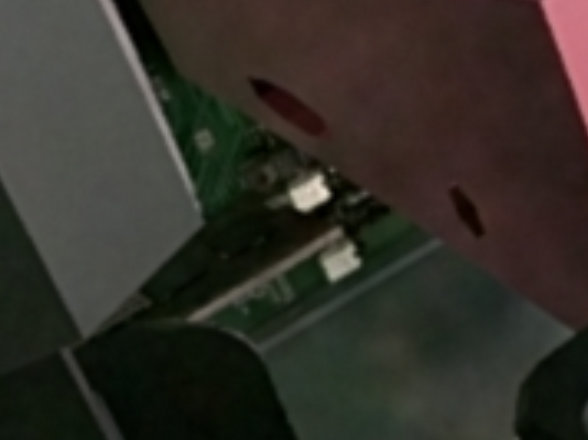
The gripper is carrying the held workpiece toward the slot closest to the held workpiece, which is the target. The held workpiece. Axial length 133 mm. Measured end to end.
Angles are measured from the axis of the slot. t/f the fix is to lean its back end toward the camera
false

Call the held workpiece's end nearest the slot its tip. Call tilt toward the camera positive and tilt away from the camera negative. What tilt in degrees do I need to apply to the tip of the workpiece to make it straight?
+8°

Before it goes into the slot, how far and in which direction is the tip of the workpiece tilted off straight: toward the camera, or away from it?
8° away from the camera

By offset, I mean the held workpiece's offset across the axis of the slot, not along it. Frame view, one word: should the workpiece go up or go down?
up

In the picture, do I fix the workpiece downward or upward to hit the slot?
Fix it upward in the picture.

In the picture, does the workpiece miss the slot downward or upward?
It misses downward in the picture.
